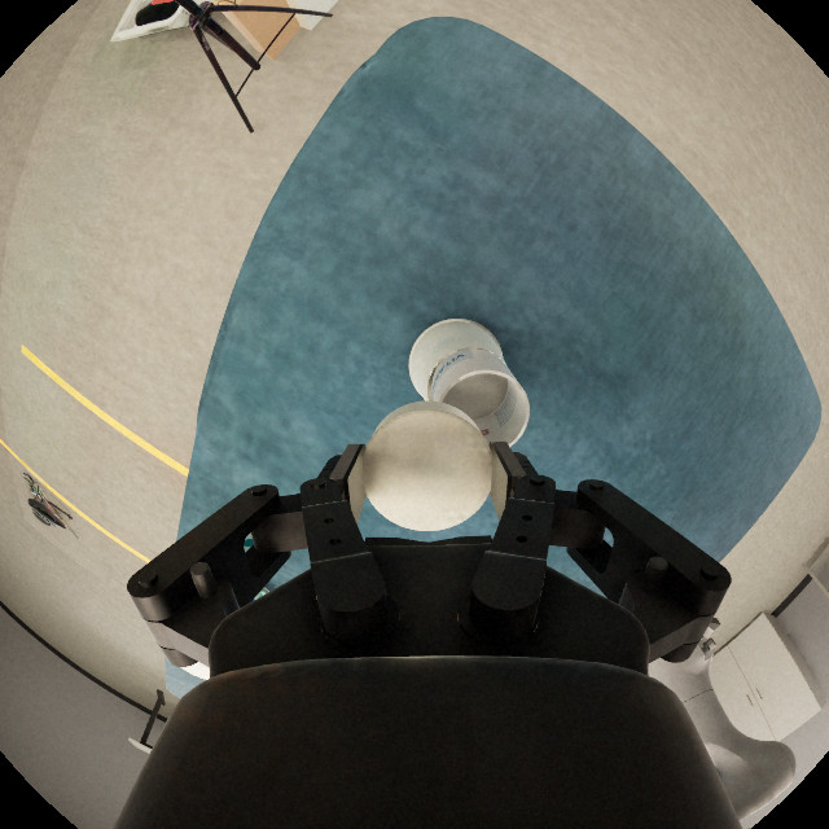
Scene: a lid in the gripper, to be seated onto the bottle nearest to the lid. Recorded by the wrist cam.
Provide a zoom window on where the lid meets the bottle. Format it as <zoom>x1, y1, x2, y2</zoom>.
<zoom>260, 260, 600, 600</zoom>
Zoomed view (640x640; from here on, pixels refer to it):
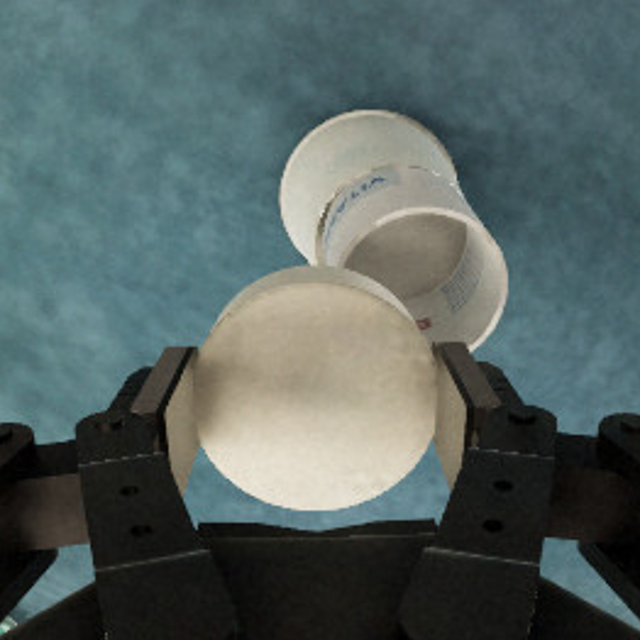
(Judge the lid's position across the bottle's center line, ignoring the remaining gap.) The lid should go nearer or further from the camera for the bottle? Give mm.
Nearer, 2.6 mm.
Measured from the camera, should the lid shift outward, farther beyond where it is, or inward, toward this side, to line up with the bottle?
Inward
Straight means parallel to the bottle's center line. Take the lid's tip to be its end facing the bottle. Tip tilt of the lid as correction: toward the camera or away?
As correction, the tip should be tilted 9° toward the camera.
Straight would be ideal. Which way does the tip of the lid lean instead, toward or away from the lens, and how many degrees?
Away from the lens, 9°
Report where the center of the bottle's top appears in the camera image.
(421, 293)
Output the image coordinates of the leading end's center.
(315, 372)
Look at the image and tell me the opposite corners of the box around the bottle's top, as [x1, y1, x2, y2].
[330, 206, 507, 371]
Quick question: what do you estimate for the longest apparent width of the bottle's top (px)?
180 px
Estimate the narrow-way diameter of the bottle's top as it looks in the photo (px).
161 px
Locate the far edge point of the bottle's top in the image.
(433, 369)
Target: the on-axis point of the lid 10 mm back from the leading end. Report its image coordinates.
(315, 389)
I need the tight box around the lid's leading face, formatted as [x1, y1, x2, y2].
[204, 264, 424, 469]
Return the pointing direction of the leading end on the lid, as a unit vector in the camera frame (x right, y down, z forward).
[0.03, -0.27, 0.96]
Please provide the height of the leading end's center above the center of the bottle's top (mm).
24.6 mm
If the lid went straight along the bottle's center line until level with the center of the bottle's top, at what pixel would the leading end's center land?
(312, 325)
